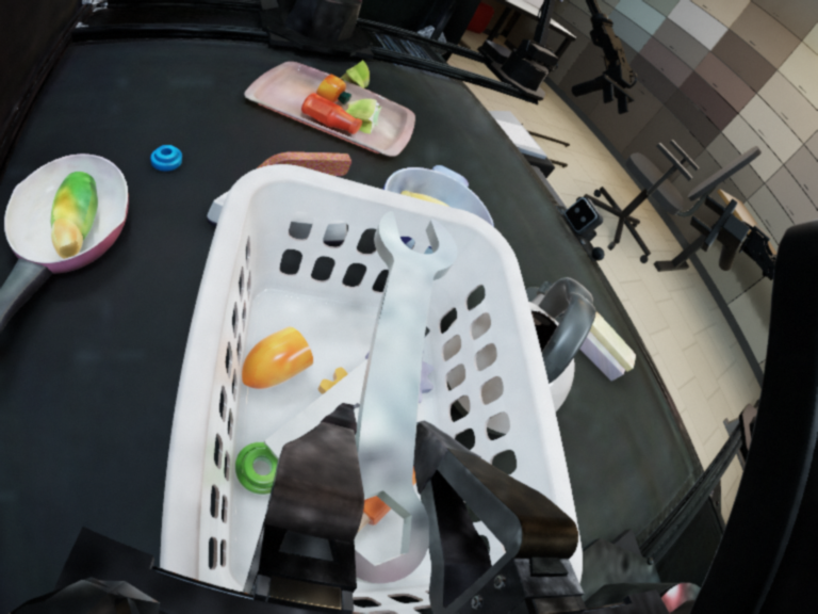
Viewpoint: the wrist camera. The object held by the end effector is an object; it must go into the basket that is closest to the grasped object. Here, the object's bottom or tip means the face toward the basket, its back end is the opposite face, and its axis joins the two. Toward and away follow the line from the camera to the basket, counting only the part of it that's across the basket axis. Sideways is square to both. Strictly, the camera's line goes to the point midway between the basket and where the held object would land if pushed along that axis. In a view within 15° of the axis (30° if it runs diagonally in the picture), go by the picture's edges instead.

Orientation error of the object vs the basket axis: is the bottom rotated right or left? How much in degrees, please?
Right, 4.1°
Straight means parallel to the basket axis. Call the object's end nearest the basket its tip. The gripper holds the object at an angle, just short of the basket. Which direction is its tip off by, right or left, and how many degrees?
Right, 4.1 degrees
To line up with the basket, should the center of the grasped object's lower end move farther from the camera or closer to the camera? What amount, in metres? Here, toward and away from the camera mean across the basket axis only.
Farther, 0.0073 m
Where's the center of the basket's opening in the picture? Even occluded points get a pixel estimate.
(396,377)
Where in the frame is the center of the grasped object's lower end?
(401,360)
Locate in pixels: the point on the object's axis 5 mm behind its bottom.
(405,354)
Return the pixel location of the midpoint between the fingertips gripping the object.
(384,417)
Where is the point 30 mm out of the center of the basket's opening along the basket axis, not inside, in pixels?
(422,349)
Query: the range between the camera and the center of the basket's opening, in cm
20.3 cm
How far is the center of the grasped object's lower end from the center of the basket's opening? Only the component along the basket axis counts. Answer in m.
0.0240 m
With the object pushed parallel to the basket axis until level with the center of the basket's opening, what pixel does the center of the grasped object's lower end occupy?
(382,381)
